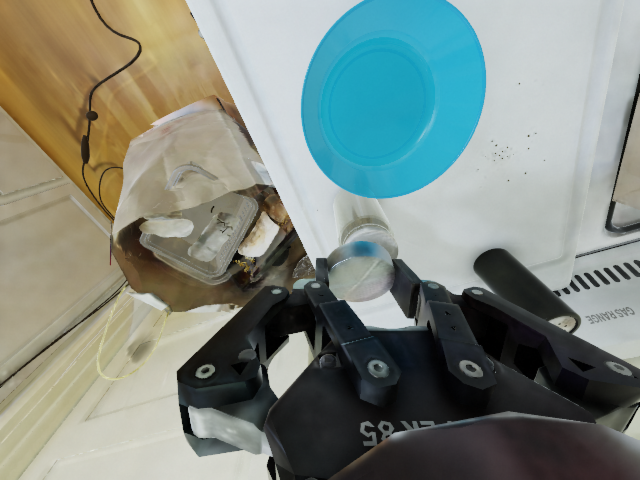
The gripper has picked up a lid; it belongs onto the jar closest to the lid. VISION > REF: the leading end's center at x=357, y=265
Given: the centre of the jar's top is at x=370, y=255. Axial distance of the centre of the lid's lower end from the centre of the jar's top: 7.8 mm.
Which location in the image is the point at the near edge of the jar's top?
x=365, y=231
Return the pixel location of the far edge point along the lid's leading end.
x=364, y=285
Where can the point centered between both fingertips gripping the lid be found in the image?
x=357, y=270
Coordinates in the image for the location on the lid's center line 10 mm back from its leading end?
x=359, y=276
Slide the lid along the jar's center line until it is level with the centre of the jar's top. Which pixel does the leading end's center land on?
x=356, y=258
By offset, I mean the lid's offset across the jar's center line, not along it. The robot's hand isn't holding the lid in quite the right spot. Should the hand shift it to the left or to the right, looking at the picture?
It should shift it to the right.
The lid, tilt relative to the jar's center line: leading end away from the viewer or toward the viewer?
Toward
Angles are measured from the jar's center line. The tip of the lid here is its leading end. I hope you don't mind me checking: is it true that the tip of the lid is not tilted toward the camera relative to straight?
No
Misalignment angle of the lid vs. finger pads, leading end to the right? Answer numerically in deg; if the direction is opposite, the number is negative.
0.2
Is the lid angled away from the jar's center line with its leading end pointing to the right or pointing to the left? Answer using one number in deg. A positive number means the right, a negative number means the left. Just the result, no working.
2.5
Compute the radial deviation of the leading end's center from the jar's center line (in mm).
10.5 mm
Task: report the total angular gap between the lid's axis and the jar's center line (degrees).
9.3°
